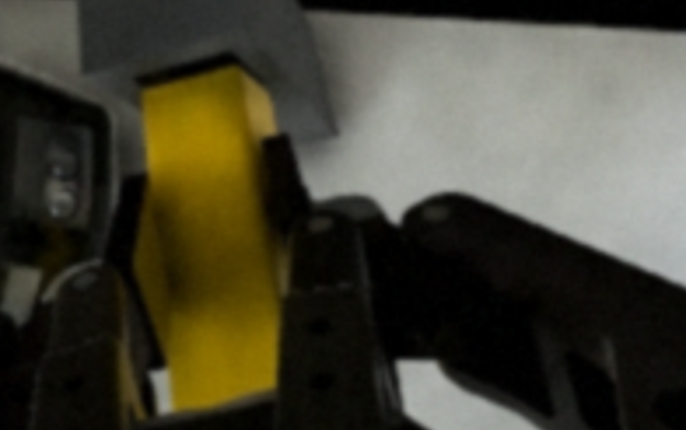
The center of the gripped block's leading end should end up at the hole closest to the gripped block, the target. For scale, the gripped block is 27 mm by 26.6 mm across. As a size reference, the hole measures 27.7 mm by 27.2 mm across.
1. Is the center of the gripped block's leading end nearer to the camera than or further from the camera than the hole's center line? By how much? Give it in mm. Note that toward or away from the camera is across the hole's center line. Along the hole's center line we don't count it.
Unclear from this view: probably between 5.0 mm nearer and 6.0 mm further. I'd look again from closer, or from another side.

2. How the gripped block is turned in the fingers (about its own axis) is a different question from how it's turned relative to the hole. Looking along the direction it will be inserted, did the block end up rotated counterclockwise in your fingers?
Yes

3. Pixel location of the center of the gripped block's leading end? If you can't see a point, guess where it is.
[207, 91]

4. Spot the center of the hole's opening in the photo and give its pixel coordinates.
[199, 81]

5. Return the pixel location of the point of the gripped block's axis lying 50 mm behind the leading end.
[239, 306]

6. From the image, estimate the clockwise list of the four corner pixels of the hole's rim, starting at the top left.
[129, 78], [231, 50], [264, 83], [172, 107]

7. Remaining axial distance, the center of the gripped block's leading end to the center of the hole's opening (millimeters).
2.4 mm

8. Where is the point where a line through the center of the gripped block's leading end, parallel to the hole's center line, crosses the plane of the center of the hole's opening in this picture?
[205, 82]
